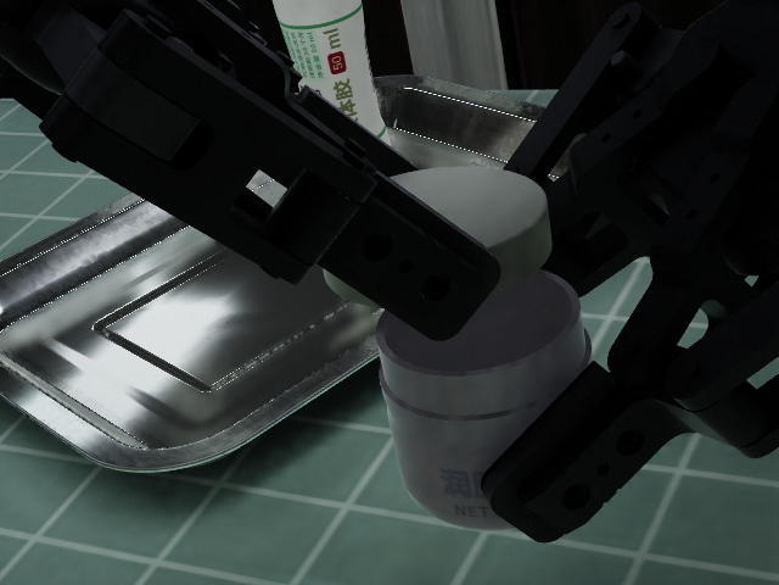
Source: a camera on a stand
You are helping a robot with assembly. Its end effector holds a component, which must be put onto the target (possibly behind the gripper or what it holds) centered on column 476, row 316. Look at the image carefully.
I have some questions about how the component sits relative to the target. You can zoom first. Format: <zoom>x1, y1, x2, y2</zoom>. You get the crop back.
<zoom>290, 110, 740, 560</zoom>
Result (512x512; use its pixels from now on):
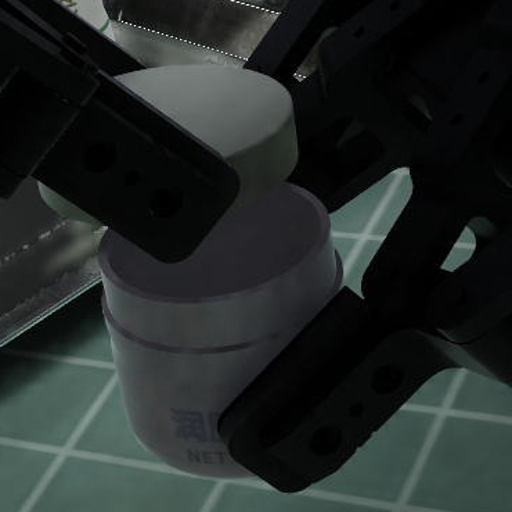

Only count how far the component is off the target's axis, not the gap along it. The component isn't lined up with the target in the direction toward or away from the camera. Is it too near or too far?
Too far

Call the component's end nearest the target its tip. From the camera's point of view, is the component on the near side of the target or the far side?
The far side.

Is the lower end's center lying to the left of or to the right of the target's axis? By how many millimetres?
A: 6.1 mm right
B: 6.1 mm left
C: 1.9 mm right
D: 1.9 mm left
B

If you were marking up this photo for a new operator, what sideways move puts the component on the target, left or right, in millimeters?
Right, 6.1 mm

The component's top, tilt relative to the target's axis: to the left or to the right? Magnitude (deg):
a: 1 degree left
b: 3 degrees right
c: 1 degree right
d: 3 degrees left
b

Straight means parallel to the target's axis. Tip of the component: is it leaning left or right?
Left.

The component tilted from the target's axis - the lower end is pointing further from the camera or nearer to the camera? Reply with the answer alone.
nearer

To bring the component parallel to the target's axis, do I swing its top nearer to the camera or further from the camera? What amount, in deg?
nearer, 4 degrees

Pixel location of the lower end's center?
(167, 167)

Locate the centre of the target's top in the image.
(212, 235)

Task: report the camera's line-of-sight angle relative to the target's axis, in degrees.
58 degrees

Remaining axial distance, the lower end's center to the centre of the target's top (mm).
4.3 mm

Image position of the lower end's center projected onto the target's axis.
(208, 216)

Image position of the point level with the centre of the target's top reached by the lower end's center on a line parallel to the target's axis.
(171, 185)
